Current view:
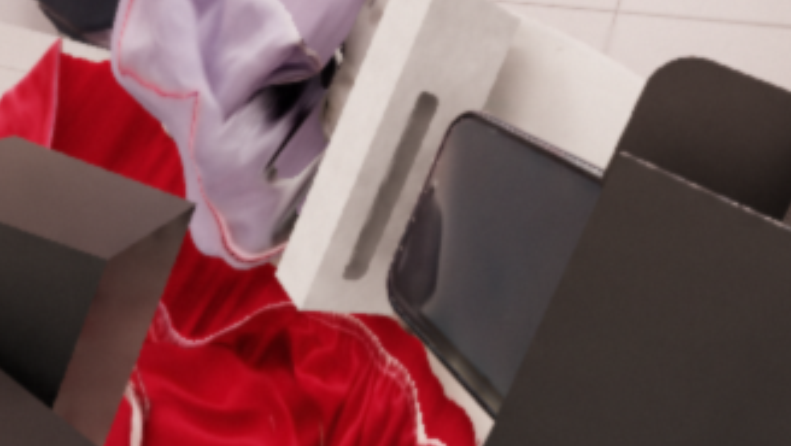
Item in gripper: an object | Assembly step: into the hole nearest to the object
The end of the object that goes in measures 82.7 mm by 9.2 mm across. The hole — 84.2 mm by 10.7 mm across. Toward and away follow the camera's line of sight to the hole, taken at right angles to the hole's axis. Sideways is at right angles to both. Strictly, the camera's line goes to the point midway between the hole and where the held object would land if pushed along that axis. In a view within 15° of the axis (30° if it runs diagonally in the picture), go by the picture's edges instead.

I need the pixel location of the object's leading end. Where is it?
(422, 199)
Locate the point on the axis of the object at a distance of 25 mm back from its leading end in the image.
(459, 227)
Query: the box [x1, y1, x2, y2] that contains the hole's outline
[340, 89, 441, 281]
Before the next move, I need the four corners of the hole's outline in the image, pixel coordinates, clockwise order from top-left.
(421, 89), (441, 97), (362, 281), (340, 279)
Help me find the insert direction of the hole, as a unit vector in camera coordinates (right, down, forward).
[-0.60, -0.34, 0.72]
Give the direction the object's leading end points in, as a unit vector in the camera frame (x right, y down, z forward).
[-0.61, -0.33, 0.71]
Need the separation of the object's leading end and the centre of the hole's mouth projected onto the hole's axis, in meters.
0.017
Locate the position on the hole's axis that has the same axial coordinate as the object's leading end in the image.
(412, 205)
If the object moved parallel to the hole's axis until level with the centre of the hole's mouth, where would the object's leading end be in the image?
(401, 182)
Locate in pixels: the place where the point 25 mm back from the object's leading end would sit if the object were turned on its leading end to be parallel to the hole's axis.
(458, 227)
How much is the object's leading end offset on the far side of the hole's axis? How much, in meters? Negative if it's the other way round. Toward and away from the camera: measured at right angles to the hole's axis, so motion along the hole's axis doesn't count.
0.002
